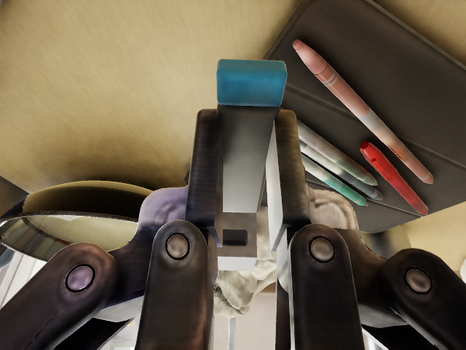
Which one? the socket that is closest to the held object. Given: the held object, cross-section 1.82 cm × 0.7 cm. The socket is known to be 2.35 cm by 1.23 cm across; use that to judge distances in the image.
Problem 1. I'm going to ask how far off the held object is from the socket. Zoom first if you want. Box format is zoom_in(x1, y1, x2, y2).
zoom_in(100, 60, 390, 350)
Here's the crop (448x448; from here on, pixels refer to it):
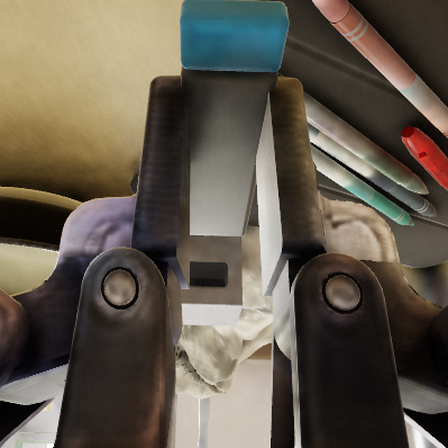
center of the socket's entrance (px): x=203, y=274
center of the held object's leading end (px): x=214, y=227
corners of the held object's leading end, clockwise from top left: x=185, y=216, x=244, y=217, x=245, y=238, x=184, y=236
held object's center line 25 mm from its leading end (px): x=219, y=177
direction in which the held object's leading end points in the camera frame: [-0.03, 0.60, 0.80]
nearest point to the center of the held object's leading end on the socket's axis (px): x=207, y=184
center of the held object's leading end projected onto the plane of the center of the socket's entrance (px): x=208, y=305

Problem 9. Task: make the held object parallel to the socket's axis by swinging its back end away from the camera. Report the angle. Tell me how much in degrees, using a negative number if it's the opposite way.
-4.6

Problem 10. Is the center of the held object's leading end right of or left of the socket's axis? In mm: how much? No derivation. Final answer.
3.2 mm right

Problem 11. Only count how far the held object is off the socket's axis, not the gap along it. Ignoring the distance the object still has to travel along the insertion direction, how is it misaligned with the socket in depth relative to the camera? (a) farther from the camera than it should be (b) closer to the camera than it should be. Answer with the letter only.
b

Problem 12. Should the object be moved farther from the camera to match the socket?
Yes

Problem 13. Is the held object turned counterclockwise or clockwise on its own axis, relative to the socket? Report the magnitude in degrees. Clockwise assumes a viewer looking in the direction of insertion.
0.5 degrees counterclockwise

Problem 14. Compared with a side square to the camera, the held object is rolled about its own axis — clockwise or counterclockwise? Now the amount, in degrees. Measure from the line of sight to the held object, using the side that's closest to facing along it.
4.4 degrees counterclockwise
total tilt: 4.7 degrees
